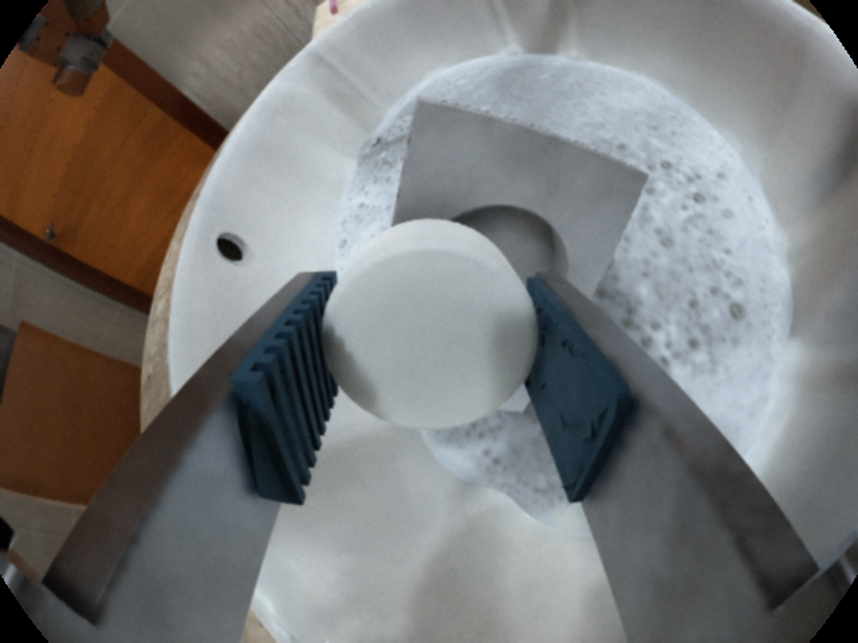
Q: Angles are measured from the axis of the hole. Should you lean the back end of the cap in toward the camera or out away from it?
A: away

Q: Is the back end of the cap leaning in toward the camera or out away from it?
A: toward

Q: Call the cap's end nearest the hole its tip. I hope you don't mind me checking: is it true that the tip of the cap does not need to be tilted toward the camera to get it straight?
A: No

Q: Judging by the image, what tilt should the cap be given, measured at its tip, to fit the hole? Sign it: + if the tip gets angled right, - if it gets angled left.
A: 2°

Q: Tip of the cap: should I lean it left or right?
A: Right.

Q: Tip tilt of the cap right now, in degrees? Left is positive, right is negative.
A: +2°

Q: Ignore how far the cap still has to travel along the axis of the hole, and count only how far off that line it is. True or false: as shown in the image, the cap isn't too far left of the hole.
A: False

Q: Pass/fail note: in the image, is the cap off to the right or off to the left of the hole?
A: Off to the left

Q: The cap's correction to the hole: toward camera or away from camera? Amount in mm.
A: Away from camera, 4.3 mm.

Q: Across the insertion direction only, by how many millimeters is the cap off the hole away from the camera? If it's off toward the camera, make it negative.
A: -4.3 mm

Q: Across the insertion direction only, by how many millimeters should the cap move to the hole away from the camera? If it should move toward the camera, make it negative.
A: +4.3 mm
